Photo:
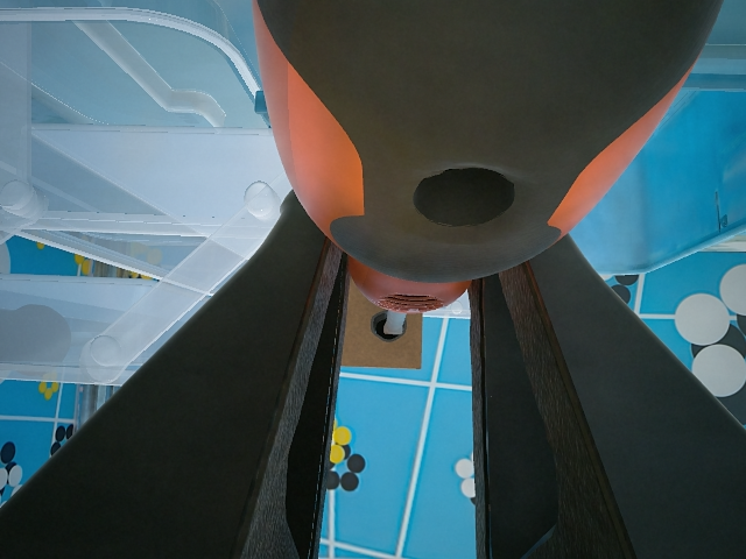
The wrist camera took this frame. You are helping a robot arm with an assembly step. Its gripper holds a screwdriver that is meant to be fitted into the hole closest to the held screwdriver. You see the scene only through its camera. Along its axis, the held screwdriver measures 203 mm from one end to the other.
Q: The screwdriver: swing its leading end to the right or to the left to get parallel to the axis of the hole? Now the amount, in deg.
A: right, 1.8 degrees

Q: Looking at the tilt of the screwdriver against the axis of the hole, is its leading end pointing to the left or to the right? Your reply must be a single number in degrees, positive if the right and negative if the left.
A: -1.8

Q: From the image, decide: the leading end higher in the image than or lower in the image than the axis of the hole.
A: lower

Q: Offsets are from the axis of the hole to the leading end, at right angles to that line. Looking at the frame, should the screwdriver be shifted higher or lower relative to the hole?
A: Higher

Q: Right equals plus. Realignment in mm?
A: -1.2 mm

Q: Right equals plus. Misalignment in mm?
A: 1.2 mm

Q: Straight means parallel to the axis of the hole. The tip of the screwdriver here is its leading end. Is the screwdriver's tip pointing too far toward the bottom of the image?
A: Yes

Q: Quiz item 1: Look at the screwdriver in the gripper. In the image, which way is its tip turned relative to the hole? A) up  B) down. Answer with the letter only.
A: B

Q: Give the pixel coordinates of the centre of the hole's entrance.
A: (388, 324)

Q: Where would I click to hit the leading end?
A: (392, 333)

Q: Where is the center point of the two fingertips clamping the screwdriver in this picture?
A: (415, 178)

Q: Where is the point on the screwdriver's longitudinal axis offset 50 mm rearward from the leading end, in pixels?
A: (397, 307)

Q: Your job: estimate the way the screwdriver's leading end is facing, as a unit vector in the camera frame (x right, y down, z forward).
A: [0.00, 0.21, 0.98]

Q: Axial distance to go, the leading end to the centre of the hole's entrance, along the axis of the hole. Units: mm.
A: Can't tell exactly from nearly end-on: probably 0 to 16 mm. A side view would help.

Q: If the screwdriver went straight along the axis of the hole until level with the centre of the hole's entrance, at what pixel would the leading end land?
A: (392, 333)

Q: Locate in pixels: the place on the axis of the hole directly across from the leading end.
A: (388, 324)
